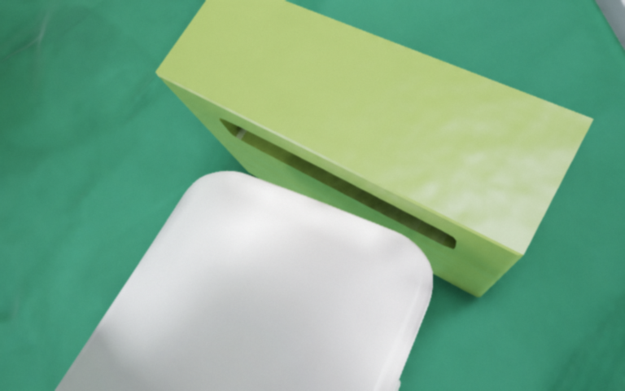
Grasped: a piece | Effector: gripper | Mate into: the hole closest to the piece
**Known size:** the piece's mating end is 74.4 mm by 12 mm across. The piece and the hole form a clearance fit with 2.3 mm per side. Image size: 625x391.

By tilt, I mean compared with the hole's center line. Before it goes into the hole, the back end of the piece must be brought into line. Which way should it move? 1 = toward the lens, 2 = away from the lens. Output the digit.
2
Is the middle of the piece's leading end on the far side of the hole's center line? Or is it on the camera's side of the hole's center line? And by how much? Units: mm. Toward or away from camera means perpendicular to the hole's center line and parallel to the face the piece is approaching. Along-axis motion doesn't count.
Camera's side, 3 mm
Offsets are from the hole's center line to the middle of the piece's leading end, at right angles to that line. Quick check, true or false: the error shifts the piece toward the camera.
True
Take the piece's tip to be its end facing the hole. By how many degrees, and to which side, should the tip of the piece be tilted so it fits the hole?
3° to the right
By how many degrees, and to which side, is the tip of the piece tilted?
3° to the left
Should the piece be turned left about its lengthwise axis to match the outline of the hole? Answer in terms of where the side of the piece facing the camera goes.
No
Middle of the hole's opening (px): (329, 179)
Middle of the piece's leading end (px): (317, 206)
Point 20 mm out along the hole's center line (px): (293, 238)
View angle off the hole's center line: 78°
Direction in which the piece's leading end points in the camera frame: [0.44, -0.82, 0.37]
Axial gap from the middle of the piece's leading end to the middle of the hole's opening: 9 mm
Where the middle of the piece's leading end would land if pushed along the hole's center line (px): (333, 179)
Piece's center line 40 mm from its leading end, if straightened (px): (241, 333)
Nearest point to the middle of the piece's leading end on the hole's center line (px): (313, 205)
